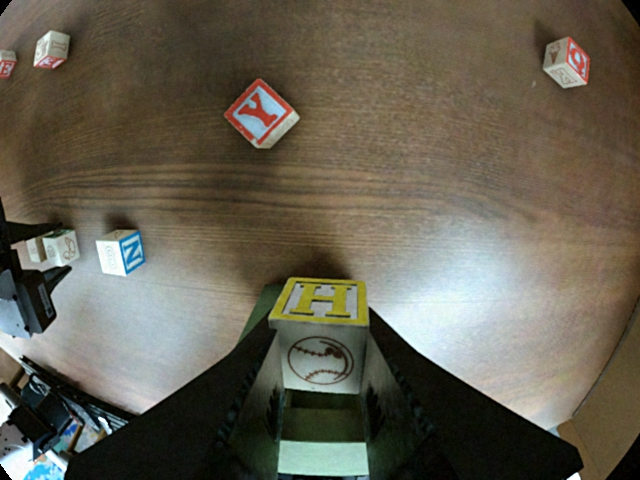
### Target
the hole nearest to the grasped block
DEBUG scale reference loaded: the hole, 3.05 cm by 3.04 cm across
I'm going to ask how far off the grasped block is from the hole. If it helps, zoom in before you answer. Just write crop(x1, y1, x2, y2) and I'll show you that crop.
crop(210, 280, 410, 480)
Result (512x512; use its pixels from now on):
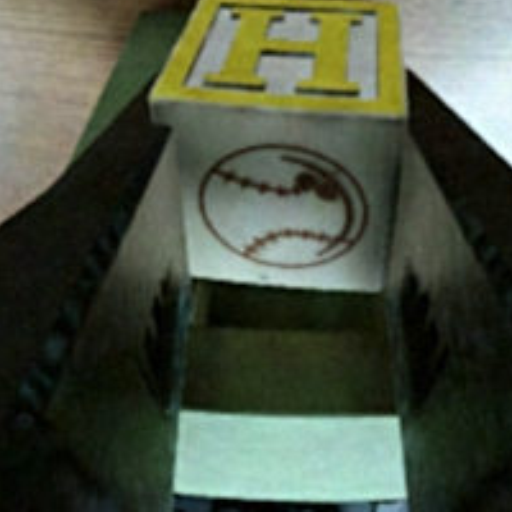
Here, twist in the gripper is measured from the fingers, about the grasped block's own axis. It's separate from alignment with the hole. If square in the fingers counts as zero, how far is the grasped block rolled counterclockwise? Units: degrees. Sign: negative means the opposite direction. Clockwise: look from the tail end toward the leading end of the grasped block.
-8.0
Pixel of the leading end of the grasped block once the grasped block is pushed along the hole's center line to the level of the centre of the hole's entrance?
(288, 296)
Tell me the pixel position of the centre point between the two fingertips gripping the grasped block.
(282, 106)
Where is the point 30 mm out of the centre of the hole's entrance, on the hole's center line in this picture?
(287, 134)
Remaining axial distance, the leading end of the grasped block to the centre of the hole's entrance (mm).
20.0 mm
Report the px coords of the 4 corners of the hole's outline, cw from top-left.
(210, 203), (368, 207), (378, 330), (188, 324)
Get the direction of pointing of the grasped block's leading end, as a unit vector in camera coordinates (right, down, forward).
[0.00, 0.96, 0.30]
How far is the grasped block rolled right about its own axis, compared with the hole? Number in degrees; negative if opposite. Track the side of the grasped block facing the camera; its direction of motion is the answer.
-4.7
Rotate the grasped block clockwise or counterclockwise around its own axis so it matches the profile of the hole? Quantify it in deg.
counterclockwise, 4.7°
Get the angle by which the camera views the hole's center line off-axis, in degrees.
41.6°
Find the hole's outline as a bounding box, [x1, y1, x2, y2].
[188, 203, 378, 330]
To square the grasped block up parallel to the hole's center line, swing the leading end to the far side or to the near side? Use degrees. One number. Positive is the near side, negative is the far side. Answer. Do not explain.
-0.7
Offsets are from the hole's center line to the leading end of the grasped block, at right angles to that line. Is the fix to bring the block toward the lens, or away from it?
Away from the lens, 7.7 mm.
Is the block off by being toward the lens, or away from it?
Toward the lens, 7.7 mm.
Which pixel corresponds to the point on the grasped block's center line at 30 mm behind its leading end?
(289, 46)
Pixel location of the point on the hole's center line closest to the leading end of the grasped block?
(286, 182)
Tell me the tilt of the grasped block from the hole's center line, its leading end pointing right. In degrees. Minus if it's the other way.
0.2
